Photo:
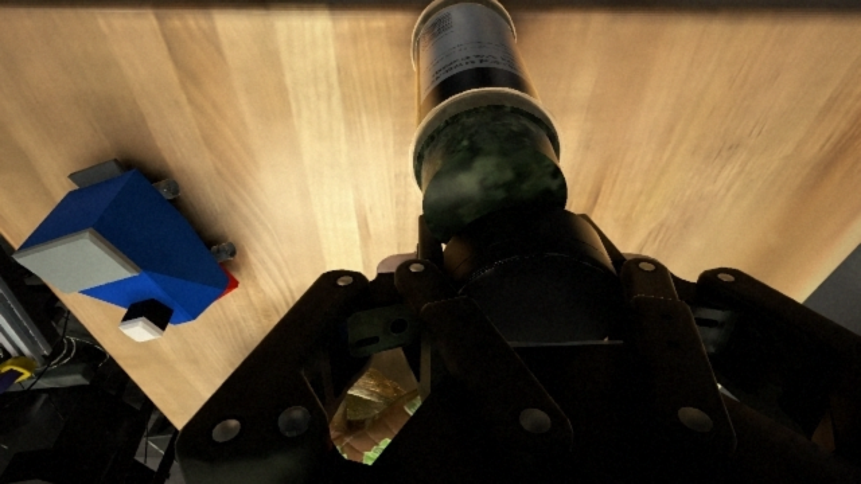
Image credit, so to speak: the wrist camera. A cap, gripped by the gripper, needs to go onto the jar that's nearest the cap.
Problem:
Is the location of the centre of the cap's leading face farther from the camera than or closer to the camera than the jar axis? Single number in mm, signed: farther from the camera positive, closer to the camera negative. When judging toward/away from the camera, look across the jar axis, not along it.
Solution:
20.6
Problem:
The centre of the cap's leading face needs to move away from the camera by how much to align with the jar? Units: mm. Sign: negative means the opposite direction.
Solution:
-20.6
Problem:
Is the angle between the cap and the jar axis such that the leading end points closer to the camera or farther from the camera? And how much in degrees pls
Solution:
farther, 4.5°
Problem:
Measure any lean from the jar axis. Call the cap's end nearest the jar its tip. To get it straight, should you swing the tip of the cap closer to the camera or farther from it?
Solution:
closer
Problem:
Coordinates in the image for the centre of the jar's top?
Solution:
(494, 206)
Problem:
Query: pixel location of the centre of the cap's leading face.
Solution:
(519, 270)
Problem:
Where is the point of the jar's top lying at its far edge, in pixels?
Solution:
(505, 254)
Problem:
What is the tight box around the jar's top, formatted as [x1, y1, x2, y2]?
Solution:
[422, 143, 568, 256]
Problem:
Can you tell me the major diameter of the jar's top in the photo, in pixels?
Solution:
147 px
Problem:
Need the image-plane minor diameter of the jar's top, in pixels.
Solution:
110 px
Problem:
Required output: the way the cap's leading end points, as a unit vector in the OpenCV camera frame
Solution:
[-0.01, -0.64, 0.77]
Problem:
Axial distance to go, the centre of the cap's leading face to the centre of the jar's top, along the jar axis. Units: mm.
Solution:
7.8 mm
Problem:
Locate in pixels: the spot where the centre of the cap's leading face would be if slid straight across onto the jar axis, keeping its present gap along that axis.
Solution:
(498, 224)
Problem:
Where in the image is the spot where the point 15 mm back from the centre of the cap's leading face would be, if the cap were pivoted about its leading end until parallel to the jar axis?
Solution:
(528, 310)
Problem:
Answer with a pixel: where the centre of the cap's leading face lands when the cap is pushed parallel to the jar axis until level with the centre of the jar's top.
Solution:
(515, 251)
